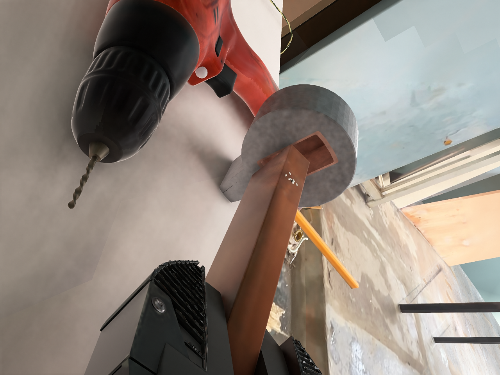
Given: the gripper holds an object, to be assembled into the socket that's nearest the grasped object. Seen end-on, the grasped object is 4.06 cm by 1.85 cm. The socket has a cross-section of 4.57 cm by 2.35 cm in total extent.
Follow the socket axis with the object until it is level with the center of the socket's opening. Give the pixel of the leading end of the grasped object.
(280, 167)

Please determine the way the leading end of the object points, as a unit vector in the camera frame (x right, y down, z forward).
[0.25, -0.57, 0.79]

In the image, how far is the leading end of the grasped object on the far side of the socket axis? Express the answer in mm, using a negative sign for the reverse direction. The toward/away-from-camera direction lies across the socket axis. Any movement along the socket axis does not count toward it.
+9

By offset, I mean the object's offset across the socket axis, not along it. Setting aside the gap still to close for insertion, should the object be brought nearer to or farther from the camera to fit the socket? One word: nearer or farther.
nearer

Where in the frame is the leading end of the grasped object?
(280, 169)

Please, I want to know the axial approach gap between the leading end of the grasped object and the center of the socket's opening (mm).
2 mm

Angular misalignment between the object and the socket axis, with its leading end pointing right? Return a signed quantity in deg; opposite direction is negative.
+1

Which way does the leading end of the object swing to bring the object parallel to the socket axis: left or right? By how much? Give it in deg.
left, 1°

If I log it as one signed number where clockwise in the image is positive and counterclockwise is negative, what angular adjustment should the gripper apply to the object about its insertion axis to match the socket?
12°

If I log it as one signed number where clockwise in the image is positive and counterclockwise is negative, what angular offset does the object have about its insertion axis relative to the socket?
-12°

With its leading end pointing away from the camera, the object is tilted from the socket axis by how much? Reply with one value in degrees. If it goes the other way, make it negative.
-1

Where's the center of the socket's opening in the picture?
(296, 161)

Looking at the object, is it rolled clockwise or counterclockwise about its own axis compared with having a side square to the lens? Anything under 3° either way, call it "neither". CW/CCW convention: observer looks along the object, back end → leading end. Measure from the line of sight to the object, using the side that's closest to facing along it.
clockwise

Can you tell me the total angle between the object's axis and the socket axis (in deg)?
1°
